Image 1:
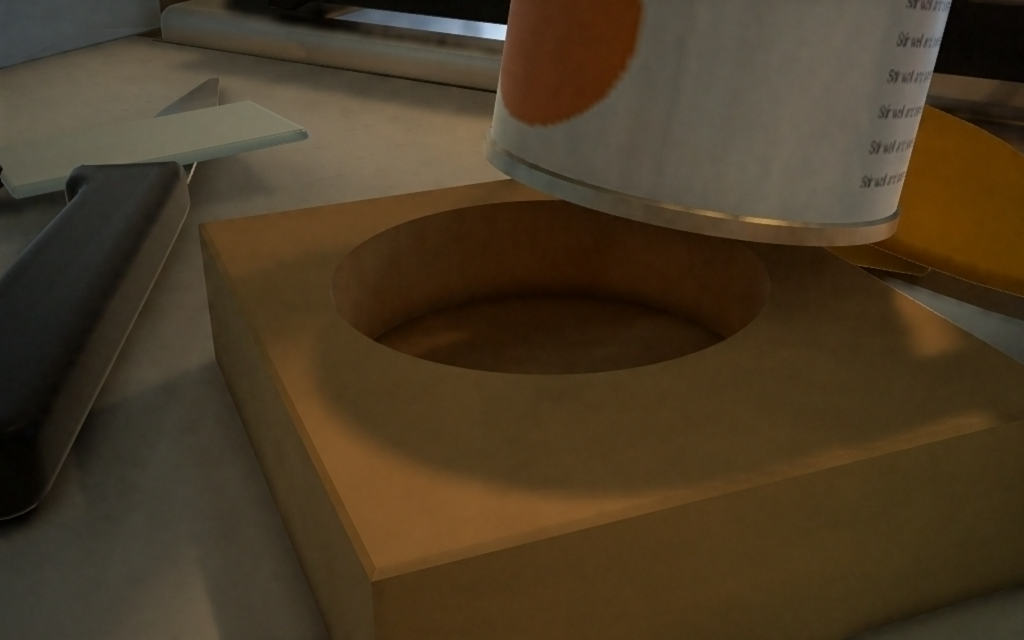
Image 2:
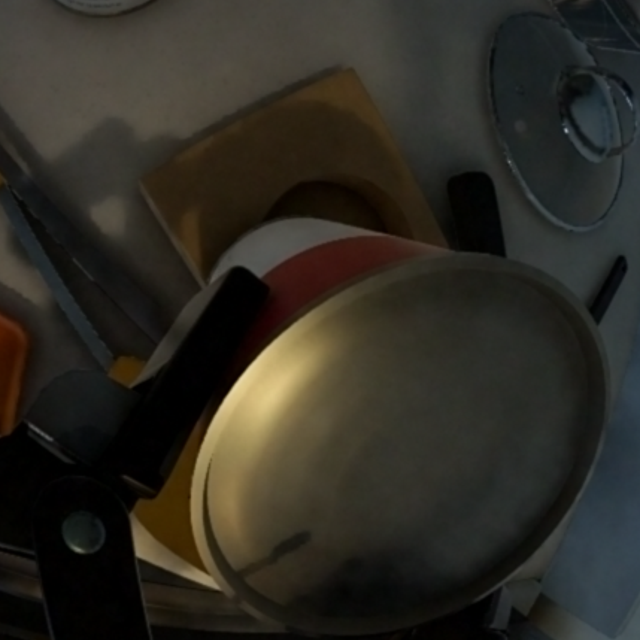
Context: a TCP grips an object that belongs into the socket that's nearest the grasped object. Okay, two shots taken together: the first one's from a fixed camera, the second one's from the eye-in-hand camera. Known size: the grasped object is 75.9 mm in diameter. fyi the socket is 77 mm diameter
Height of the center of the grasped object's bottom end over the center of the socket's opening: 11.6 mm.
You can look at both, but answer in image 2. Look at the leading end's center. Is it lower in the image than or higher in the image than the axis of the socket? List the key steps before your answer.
Leading end at [301, 315], socket at [341, 263]
Gap along the axis ≈ 11.6 mm
Pushed straight in, it lands at [291, 311]
Its miss has a component of 56.3 px down in the image
Scale that way ≈ 2.41 px/mm
Offset = 56.3 / 2.41 = 23.4 mm
Final answer: Lower
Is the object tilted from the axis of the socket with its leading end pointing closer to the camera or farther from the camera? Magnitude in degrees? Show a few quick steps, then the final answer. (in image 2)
Leading end at [301, 315]
50 mm back along its center line: [336, 361]
If it were straight, that would be at [362, 337]
The difference has a component of 19.4 px closer to the camera
At about 3.19 px/mm, that's 19.4 / 3.19 = 6.1 mm
Its tail end leans asin(6.1 / 50) = 7° that way, so its leading end points farther from the camera
Final answer: Farther, 7 degrees
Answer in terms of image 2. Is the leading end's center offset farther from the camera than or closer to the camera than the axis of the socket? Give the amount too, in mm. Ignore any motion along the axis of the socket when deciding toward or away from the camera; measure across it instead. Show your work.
Image 2: leading end at [301, 315], socket at [341, 263]
Image 1: leading end at [687, 182], socket at [548, 273]
Let g be the gap along the axis, d the offset away from image 2's camera, and s the offset downward in image 2
s ≈ 23.3 mm
In image 2 it looks -14.8 mm out along the axis: 0.43 g + 0.9 d - 0.13 s = -14.8
In image 1 it looks 16.7 mm out along the axis: 0.92 g + 0.14 d + 0.37 s = 16.7
Solving: g = 11.6 mm, d = -18.6 mm
Final answer: Closer, 18.6 mm
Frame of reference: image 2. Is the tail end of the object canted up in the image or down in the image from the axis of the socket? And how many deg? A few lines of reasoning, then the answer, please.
Leading end at [301, 315]
50 mm back along its center line: [336, 361]
If it were straight, that would be at [362, 337]
The difference has a component of 28.1 px down in the image
At about 3.56 px/mm, that's 28.1 / 3.56 = 7.9 mm
Its tail end leans asin(7.9 / 50) = 9° that way, so its leading end points up in the image
Final answer: Down, 9 degrees
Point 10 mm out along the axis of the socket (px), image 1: [548, 220]
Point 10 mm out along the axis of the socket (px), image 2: [352, 263]
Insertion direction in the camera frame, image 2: [-0.42, -0.08, 0.90]
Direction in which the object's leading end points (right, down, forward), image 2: [-0.27, -0.22, 0.94]
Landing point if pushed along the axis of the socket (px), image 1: [684, 240]
